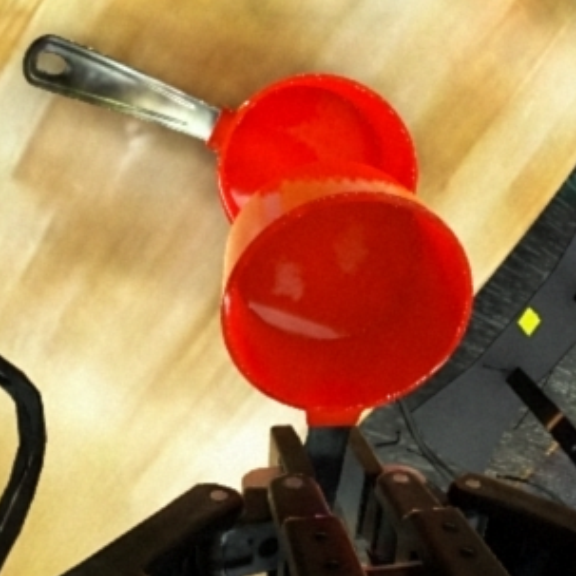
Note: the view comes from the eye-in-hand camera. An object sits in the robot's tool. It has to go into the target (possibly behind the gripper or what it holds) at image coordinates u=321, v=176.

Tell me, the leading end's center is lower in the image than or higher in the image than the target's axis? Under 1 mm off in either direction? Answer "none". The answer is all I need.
lower
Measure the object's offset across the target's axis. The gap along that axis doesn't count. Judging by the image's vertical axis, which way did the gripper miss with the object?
Down
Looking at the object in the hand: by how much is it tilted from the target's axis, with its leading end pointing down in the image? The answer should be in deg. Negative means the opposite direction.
-8.8
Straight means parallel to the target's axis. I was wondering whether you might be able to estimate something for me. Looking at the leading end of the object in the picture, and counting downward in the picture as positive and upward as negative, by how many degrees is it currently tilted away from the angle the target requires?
-8.8°
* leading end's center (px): [328, 258]
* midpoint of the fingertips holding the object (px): [312, 453]
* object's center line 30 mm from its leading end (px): [351, 312]
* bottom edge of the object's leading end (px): [317, 342]
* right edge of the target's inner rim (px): [412, 182]
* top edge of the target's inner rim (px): [325, 78]
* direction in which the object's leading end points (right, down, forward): [0.00, -0.58, 0.82]
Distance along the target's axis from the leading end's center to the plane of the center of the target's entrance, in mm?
Hard to tell when looking along the axis: roughly 26 to 46 mm. A side view would settle it.
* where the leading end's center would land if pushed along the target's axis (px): [305, 227]
